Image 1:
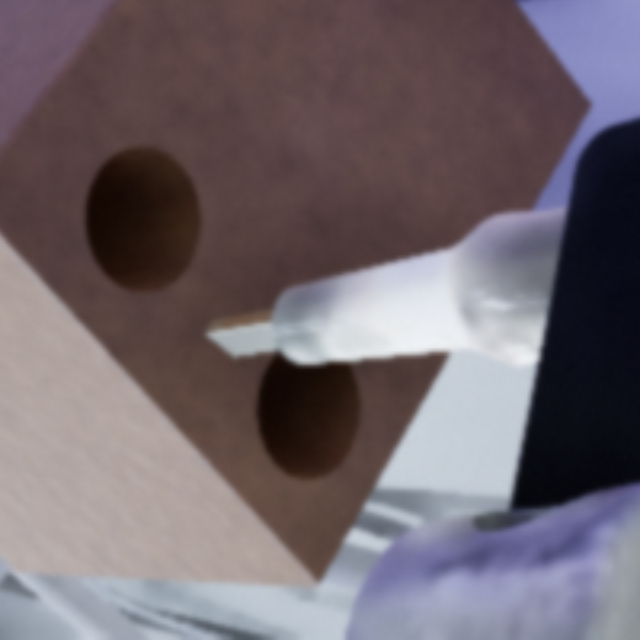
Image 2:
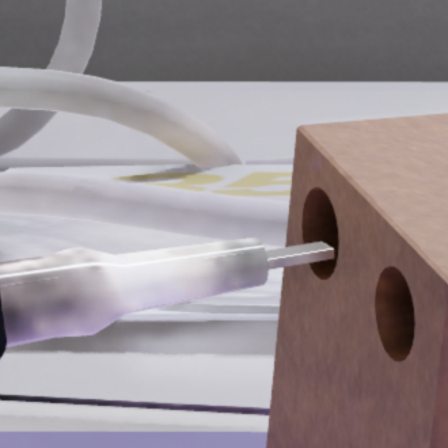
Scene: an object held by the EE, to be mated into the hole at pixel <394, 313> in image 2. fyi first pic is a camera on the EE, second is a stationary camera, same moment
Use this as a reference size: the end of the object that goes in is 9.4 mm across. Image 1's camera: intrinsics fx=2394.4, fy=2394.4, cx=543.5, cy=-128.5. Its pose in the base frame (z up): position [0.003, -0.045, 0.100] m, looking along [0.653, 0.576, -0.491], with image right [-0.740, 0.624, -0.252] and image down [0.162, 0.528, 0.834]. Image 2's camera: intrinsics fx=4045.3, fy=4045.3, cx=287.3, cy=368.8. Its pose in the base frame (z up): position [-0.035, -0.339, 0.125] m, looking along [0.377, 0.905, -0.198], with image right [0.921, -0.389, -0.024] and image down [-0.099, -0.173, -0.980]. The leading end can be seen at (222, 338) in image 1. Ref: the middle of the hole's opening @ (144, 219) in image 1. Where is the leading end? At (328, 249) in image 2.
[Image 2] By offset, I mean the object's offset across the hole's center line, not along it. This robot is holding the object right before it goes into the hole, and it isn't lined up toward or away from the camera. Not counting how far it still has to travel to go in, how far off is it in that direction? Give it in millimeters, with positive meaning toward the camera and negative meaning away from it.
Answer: -5 mm
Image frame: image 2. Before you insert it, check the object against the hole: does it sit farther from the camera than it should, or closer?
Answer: Farther
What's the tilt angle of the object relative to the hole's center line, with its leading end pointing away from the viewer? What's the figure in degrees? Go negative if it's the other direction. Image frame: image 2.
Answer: 2.2
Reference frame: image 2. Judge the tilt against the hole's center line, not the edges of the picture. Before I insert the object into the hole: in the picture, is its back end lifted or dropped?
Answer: Dropped
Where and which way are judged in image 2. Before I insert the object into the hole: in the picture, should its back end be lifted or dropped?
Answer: Lifted
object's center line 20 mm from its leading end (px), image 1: (419, 305)
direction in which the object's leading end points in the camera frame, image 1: [-0.72, 0.23, 0.65]
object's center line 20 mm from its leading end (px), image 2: (159, 278)
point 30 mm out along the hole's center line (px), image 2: (131, 340)
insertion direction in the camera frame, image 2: [0.92, -0.10, 0.38]
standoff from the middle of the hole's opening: 5 mm
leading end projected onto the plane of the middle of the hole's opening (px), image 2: (369, 245)
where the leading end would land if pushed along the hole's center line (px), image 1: (178, 341)
